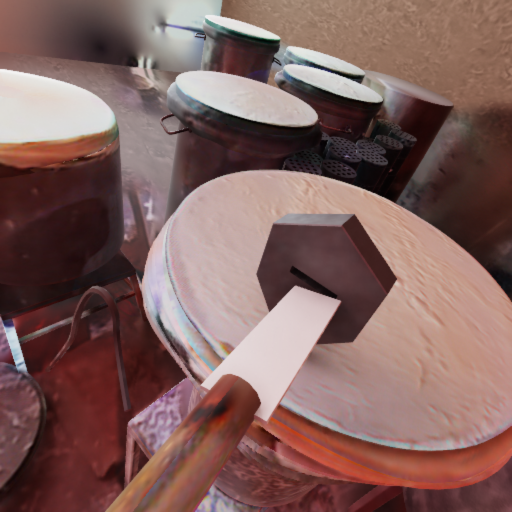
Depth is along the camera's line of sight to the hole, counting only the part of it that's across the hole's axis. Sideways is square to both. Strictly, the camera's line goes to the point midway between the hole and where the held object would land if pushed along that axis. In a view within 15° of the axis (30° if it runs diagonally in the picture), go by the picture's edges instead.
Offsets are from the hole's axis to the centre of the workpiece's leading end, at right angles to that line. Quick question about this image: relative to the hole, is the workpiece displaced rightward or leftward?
It's displaced rightward.

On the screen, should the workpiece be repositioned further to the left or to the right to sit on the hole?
It should be repositioned further to the left.

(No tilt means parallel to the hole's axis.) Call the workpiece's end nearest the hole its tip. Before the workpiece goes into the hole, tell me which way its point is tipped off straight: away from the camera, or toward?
Away

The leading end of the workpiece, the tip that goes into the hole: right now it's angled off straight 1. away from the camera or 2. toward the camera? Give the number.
1

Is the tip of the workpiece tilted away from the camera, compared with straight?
Yes

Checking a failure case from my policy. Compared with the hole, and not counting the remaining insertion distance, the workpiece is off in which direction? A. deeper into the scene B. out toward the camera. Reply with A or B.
A

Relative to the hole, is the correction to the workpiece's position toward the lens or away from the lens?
Toward the lens

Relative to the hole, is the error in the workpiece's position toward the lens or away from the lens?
Away from the lens

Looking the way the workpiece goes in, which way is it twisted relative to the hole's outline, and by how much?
Counterclockwise, 15°

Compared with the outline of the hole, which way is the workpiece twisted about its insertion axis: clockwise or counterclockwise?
It's twisted counterclockwise.

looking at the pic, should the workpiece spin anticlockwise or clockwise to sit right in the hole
clockwise

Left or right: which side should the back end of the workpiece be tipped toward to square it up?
Left

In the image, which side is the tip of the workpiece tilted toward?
Left
